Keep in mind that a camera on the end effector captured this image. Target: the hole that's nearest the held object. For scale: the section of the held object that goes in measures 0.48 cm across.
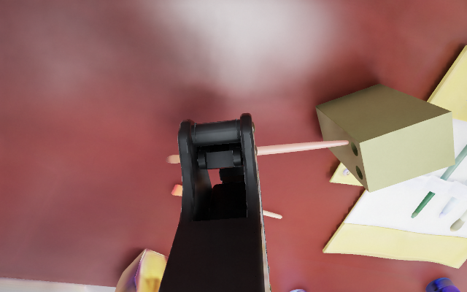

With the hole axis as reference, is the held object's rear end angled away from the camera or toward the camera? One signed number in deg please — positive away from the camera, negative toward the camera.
0.2
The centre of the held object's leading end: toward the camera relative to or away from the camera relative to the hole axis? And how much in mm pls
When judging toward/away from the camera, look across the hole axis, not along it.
Away, 1.6 mm
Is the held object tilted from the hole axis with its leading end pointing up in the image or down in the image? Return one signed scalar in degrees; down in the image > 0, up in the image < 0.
13.5
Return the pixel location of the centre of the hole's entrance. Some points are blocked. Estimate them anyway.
[354, 148]
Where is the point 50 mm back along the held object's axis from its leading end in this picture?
[261, 150]
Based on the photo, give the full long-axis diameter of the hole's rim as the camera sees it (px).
15 px
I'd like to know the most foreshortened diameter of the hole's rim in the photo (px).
5 px
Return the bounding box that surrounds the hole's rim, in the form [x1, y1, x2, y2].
[350, 141, 357, 156]
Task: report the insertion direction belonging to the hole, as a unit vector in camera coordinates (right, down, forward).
[0.94, -0.33, -0.06]
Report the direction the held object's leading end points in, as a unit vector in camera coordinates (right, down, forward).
[0.99, -0.10, -0.09]
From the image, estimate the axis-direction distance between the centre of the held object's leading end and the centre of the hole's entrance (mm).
1.4 mm
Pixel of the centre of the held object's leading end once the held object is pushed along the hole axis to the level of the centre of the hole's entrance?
[350, 141]
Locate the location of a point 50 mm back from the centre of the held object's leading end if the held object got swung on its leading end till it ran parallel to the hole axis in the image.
[265, 170]
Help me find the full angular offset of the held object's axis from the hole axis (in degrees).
13.5 degrees
